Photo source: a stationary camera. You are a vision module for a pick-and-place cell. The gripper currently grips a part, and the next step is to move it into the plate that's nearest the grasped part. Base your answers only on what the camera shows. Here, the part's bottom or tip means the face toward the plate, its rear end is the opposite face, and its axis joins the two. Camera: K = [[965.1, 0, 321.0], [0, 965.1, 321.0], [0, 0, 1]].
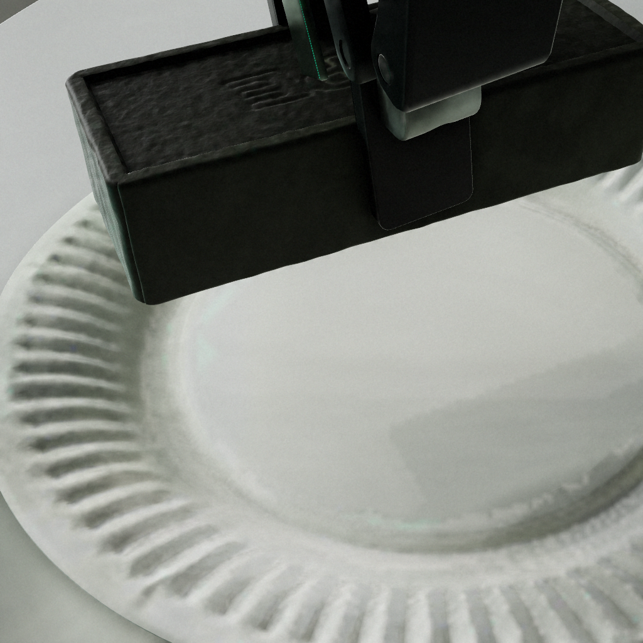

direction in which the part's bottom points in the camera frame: [0.05, 0.73, 0.69]

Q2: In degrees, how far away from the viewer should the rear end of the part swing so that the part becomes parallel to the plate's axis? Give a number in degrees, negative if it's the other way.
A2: -0.1

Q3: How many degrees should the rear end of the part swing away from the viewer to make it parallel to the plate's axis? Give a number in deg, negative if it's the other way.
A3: -0.1
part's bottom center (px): (367, 175)

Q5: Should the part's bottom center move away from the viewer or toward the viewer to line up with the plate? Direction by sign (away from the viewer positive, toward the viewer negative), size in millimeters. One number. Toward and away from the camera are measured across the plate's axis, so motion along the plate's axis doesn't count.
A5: 3.5

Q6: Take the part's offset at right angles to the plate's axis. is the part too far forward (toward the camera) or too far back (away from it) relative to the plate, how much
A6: too far forward, 3.5 mm

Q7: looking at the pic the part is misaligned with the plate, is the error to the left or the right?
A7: to the left

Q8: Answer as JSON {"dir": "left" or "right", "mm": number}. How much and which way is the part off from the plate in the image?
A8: {"dir": "left", "mm": 10.2}
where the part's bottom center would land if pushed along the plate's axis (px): (369, 301)
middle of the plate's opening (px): (407, 293)
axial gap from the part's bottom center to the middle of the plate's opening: 41.1 mm
